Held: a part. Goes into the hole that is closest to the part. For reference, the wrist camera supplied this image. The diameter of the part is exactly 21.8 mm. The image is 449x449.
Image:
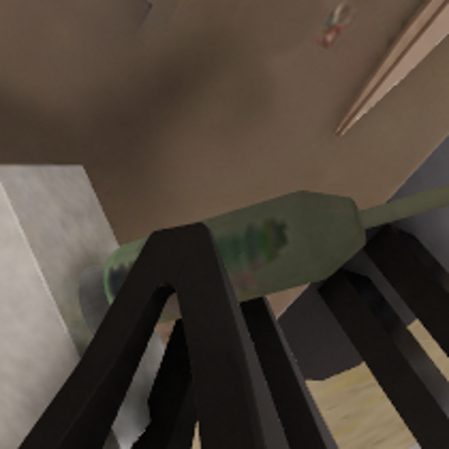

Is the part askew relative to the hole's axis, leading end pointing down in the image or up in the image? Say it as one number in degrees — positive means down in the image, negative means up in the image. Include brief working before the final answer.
Leading end at x=126, y=288
50 mm back along its center line: x=315, y=233
If it were straight, that would be at x=308, y=208
The difference has a component of 25.5 px down in the image
At about 4.55 px/mm, that's 25.5 / 4.55 = 5.6 mm
Its tail end leans asin(5.6 / 50) = 6° that way, so its leading end points up in the image
So: -6

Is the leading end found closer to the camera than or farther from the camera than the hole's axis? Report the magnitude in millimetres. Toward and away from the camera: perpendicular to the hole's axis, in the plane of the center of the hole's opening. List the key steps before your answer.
Leading end at x=126, y=288, hole at x=108, y=308
Gap along the axis ≈ 5.3 mm
Pushed straight in, it lands at x=110, y=295
Its miss has a component of 6.4 px farther from the camera
Scale that way ≈ 2.02 px/mm
Offset = 6.4 / 2.02 = 3.2 mm
So: Farther, 3.2 mm

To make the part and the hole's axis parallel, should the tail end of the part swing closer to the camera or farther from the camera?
Farther

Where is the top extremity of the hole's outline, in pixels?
x=90, y=265

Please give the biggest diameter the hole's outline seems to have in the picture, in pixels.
93 px

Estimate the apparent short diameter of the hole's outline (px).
49 px

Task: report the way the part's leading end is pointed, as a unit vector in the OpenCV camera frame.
[-0.87, 0.28, 0.41]
